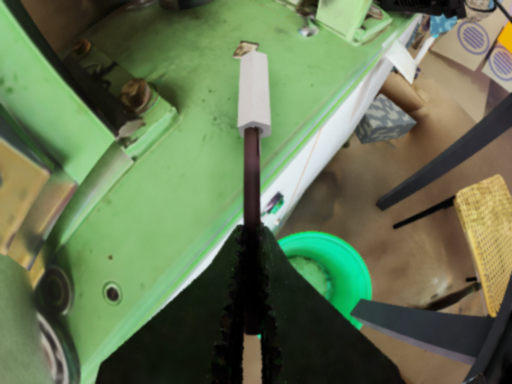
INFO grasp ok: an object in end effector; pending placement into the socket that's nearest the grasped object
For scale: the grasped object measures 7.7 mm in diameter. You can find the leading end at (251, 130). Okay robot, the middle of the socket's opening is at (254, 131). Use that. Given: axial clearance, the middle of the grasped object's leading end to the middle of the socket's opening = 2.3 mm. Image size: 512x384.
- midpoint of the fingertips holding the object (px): (251, 235)
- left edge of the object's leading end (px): (243, 130)
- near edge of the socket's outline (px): (254, 126)
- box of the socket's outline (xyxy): [246, 126, 263, 135]
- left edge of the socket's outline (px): (246, 131)
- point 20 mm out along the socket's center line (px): (255, 166)
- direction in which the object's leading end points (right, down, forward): [-0.01, -0.97, 0.26]
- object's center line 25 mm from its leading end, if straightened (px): (251, 177)
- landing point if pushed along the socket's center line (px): (251, 127)
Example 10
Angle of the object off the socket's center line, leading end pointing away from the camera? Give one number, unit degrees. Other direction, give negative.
-3.5
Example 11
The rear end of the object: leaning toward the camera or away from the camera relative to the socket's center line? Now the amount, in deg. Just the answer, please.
3.5° away
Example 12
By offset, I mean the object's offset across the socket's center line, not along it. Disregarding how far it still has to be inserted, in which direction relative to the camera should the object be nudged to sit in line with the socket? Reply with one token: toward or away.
away
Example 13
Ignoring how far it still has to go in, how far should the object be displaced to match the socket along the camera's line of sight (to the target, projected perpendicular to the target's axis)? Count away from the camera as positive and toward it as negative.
+3.8 mm
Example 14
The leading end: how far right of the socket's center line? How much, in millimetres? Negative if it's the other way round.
-1.7
